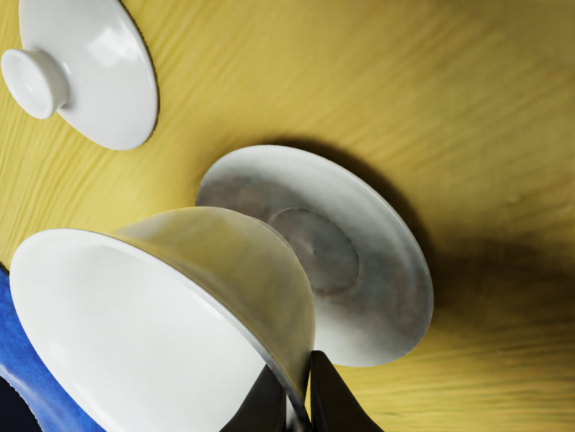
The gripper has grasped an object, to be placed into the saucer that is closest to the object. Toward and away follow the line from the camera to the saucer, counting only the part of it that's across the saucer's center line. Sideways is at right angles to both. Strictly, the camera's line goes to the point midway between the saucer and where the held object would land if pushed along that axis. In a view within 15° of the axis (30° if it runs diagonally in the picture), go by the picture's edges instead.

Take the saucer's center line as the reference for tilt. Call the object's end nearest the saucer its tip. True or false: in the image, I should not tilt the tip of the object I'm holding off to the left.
True

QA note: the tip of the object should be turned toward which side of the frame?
Right

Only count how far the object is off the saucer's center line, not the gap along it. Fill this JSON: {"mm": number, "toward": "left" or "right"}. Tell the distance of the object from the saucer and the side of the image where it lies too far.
{"mm": 13.3, "toward": "left"}

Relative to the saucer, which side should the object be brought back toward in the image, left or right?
Right

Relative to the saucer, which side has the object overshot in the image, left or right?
Left

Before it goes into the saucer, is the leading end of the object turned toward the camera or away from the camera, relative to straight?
away
